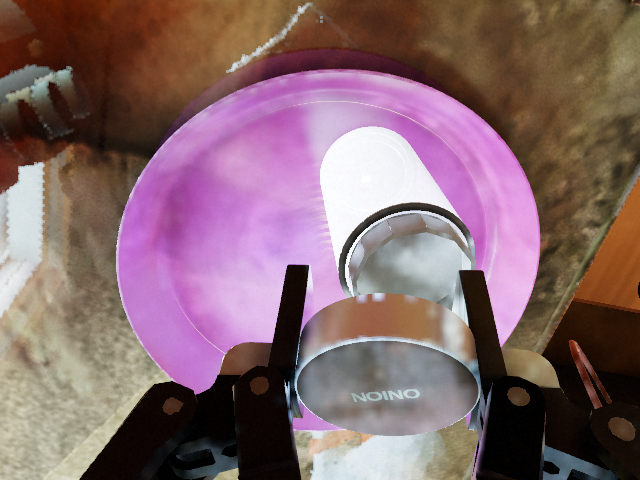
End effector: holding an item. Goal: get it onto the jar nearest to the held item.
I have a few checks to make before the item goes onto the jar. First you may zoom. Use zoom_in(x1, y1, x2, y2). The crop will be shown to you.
zoom_in(190, 140, 530, 480)
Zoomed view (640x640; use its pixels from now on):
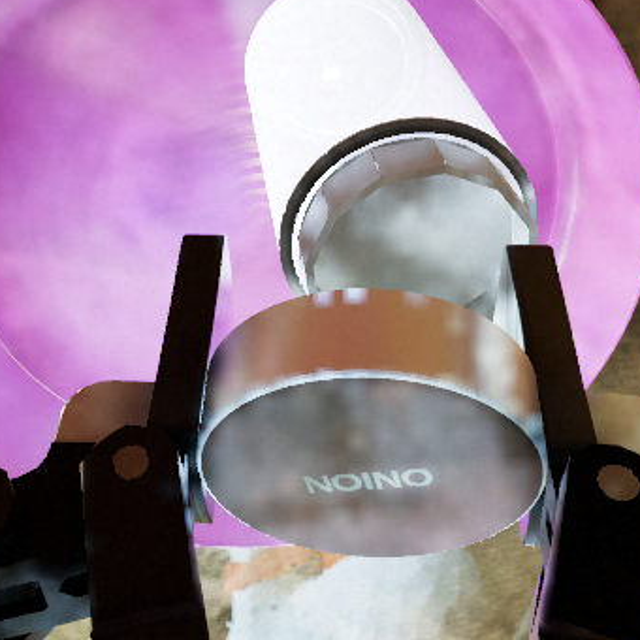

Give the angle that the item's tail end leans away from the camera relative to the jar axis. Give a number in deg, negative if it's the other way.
12

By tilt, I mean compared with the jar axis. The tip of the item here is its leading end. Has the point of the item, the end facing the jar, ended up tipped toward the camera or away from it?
Toward the camera

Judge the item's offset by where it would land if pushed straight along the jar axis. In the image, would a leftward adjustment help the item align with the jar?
No

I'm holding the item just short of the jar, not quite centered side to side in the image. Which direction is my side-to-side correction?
Rightward.

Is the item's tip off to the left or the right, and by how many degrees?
The right, 14°

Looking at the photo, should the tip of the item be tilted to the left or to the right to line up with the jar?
To the left.
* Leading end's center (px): [368, 393]
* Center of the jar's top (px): [422, 272]
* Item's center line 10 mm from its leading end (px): [368, 460]
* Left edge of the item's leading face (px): [215, 410]
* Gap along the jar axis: 0.027 m
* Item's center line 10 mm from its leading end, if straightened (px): [383, 446]
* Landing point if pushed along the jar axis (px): [337, 282]
